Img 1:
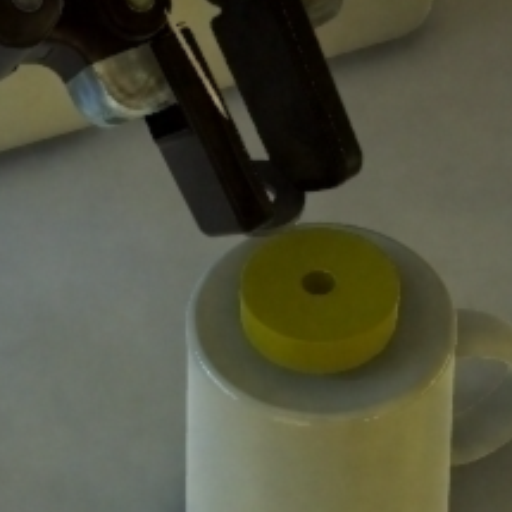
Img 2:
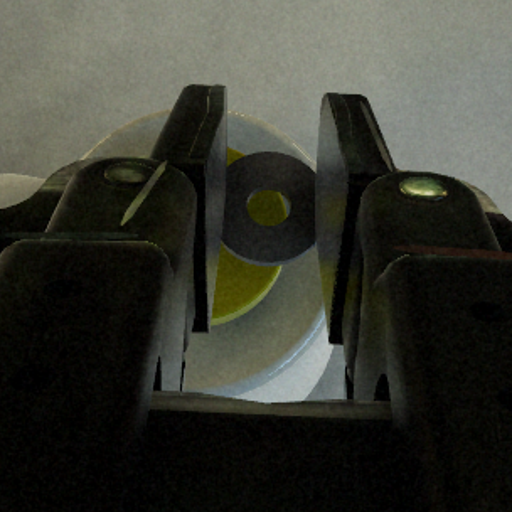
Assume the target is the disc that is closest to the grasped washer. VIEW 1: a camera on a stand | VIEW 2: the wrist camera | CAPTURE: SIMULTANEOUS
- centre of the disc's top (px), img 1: (318, 281)
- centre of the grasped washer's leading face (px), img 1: (257, 200)
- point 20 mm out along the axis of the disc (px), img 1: (320, 217)
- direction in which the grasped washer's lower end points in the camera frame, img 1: [0.04, 0.58, 0.82]
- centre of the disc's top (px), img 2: (196, 227)
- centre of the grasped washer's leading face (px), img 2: (268, 210)
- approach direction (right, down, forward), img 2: [-0.06, 0.31, 0.95]
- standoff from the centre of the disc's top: 30.2 mm
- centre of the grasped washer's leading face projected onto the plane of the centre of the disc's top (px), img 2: (264, 248)
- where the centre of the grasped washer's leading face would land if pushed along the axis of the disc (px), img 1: (262, 300)
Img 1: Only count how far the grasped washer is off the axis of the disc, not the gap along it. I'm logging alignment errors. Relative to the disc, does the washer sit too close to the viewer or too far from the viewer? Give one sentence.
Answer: It sits too close to the viewer.
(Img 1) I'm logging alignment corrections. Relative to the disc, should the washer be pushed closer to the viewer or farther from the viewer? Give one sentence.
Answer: It should be pushed farther from the viewer.
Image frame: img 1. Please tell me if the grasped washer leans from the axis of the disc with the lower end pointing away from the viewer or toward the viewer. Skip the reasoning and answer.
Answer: away
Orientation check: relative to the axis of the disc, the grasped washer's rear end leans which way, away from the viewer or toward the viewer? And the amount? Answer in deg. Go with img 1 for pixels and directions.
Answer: toward, 6°
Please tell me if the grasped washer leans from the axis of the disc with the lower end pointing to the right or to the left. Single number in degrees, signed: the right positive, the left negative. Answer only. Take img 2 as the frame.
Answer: 0
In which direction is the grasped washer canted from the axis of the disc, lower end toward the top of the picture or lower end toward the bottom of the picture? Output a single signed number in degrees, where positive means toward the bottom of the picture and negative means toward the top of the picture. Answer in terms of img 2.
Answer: 7
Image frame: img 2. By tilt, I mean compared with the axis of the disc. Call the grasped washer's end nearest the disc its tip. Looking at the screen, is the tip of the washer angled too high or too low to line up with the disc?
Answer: Too low
